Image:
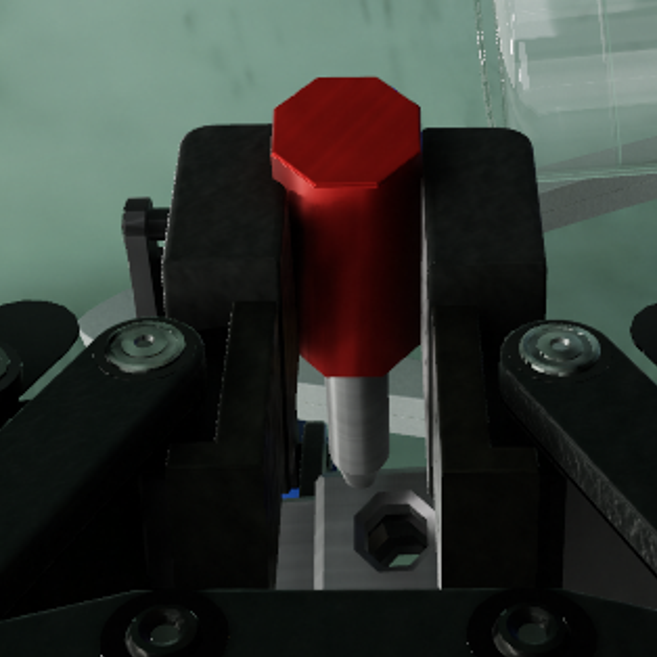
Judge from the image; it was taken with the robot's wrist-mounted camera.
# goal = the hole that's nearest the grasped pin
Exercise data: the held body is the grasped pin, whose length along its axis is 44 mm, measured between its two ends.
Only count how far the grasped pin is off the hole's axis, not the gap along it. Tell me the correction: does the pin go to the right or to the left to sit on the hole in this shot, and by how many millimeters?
To the right, 1.3 millimeters
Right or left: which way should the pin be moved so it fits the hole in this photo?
right
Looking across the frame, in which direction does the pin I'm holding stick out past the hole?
To the left.
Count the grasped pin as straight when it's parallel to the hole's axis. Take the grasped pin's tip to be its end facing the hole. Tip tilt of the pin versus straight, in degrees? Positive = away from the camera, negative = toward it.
-5°
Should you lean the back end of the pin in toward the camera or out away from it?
toward
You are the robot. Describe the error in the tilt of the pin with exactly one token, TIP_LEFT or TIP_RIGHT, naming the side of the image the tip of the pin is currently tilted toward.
TIP_LEFT
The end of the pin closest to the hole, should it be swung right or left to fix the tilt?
It should be swung right.
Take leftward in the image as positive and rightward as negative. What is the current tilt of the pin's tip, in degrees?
9°
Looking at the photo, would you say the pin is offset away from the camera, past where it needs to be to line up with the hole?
Yes
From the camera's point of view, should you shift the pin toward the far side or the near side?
The near side
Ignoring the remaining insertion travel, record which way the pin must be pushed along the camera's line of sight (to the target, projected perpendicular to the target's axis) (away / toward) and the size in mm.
Toward, 4.1 mm
